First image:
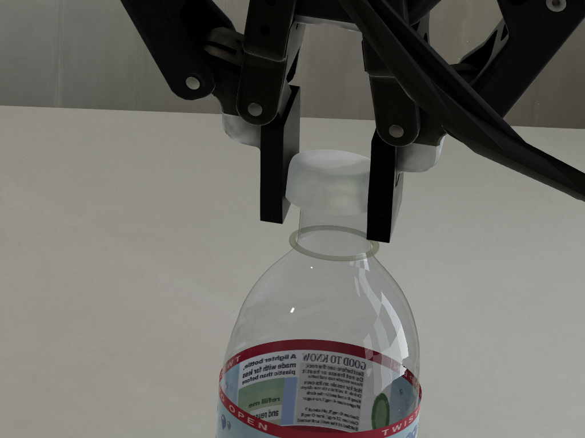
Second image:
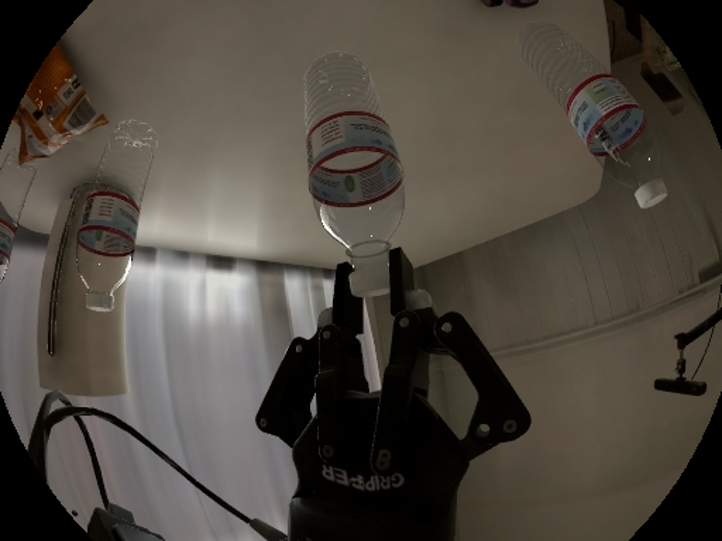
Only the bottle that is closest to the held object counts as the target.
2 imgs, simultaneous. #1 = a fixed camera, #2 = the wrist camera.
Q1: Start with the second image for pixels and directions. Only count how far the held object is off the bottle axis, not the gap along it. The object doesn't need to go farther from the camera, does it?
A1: Yes, it does.

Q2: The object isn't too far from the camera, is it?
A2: No, it isn't.

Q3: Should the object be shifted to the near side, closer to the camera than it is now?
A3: No
